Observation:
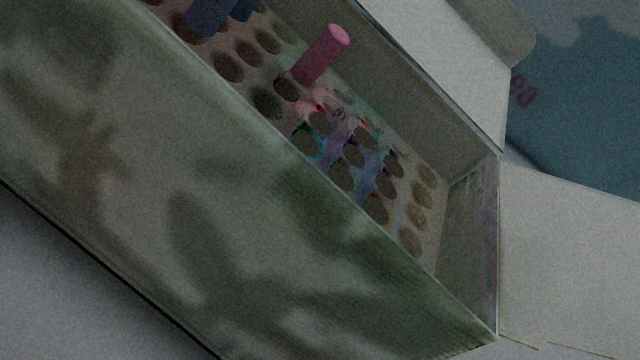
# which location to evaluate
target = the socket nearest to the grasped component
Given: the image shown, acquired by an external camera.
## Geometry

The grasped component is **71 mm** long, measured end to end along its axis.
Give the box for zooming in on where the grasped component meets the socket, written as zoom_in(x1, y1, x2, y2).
zoom_in(150, 0, 250, 100)
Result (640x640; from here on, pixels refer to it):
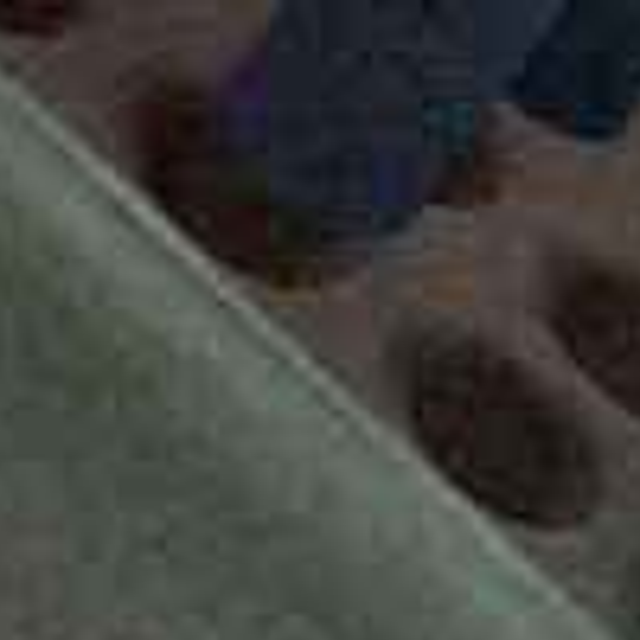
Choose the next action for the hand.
Shift the grasped component 1.3 mm left and 2.9 mm closer to the camera. Then guide it straight in.
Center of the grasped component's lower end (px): (321, 156)
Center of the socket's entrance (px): (249, 205)
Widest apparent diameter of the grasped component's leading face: 230 px
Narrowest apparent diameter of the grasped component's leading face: 110 px
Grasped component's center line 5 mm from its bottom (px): (382, 64)
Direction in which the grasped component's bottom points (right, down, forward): [-0.63, 0.52, 0.58]
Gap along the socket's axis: 2.0 mm
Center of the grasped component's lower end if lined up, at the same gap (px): (271, 169)
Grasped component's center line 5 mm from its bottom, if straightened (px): (378, 62)
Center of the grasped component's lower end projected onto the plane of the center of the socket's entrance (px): (299, 191)
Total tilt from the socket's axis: 1.7 deg
